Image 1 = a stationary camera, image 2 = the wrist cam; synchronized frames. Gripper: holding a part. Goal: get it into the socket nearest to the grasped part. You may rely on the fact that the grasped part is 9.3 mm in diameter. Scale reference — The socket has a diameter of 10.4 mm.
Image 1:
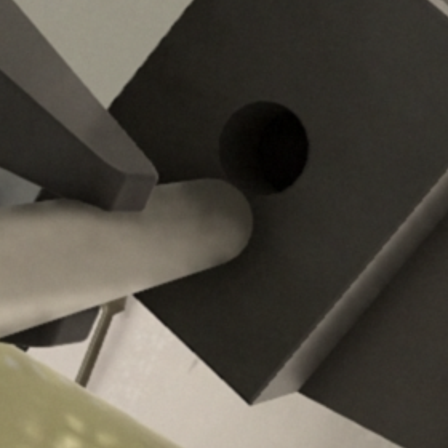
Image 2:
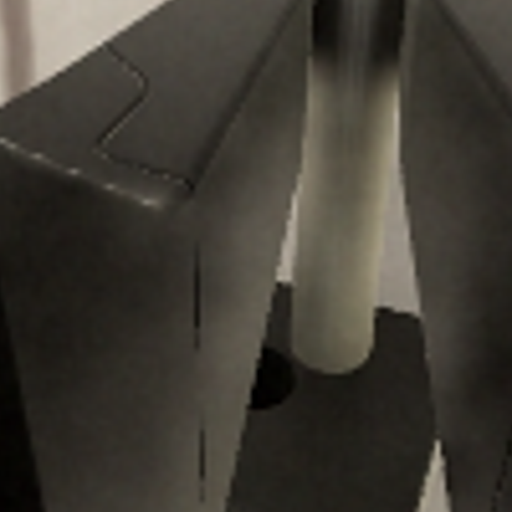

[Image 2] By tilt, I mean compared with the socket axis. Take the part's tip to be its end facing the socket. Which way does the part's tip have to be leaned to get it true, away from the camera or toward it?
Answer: Away
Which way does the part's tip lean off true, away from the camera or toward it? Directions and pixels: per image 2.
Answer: Toward
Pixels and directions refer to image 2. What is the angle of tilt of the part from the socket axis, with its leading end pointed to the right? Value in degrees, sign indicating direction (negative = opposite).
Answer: -1
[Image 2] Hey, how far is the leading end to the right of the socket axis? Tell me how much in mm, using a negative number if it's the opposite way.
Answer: 9.0
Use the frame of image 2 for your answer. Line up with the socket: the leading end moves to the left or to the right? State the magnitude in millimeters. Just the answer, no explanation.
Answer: 9.0 mm left
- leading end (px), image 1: x=212, y=221
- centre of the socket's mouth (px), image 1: x=263, y=148
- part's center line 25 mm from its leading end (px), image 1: x=148, y=236
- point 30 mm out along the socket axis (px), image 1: x=165, y=136
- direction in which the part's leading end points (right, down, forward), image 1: [0.20, -0.02, 0.98]
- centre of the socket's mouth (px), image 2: x=252, y=376
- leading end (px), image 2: x=329, y=350
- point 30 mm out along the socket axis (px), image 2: x=253, y=176
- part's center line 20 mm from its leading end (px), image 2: x=341, y=204
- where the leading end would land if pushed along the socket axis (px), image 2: x=327, y=382
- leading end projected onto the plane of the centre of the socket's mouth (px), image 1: x=229, y=221
